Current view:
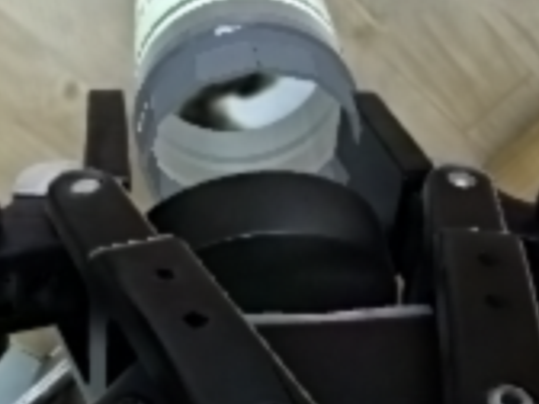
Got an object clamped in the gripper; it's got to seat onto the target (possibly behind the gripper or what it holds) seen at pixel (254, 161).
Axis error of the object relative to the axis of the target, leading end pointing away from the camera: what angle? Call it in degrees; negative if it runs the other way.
-5.1
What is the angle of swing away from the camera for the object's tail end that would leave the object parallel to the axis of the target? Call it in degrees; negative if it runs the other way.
-5.1
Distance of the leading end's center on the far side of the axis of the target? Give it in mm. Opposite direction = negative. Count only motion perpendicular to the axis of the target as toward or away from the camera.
+8.7
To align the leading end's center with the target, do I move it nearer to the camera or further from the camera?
Nearer
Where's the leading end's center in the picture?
[251, 265]
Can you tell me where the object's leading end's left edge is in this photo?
[116, 287]
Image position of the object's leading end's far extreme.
[262, 336]
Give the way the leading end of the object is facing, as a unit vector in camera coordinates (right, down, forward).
[-0.02, -0.62, 0.78]
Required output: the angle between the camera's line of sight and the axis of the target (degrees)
40.7°
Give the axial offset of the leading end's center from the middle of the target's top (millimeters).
18.9 mm
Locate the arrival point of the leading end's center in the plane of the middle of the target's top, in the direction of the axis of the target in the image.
[241, 196]
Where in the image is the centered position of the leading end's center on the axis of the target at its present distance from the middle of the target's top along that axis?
[266, 229]
